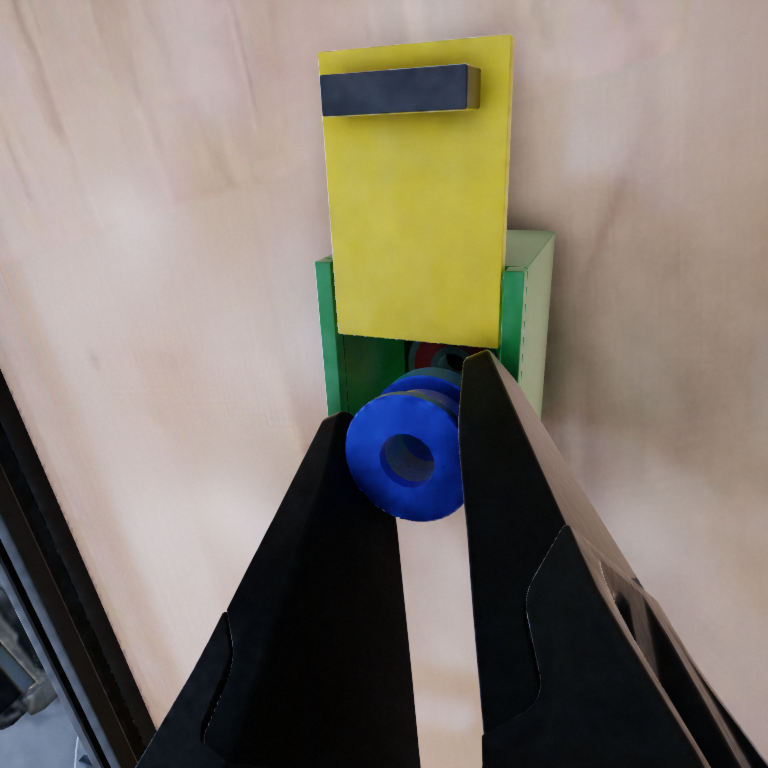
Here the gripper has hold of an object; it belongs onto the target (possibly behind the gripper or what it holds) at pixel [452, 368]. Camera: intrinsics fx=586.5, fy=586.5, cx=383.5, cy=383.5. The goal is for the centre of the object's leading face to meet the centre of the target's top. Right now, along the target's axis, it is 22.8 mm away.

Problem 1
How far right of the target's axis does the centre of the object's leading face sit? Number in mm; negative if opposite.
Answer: 3.9
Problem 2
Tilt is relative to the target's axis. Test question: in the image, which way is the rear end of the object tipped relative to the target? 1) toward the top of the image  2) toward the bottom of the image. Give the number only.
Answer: 1
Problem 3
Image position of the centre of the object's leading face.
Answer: [437, 425]
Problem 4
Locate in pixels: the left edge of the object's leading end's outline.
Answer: [381, 414]
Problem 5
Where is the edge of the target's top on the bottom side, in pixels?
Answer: [449, 410]
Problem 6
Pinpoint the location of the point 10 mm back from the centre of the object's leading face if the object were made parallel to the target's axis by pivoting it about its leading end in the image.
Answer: [417, 454]
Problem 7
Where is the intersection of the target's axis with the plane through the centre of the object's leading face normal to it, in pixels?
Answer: [414, 418]
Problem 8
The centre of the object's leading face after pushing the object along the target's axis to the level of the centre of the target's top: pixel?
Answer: [471, 373]
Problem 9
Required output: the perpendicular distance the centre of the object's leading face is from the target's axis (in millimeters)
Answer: 4.0
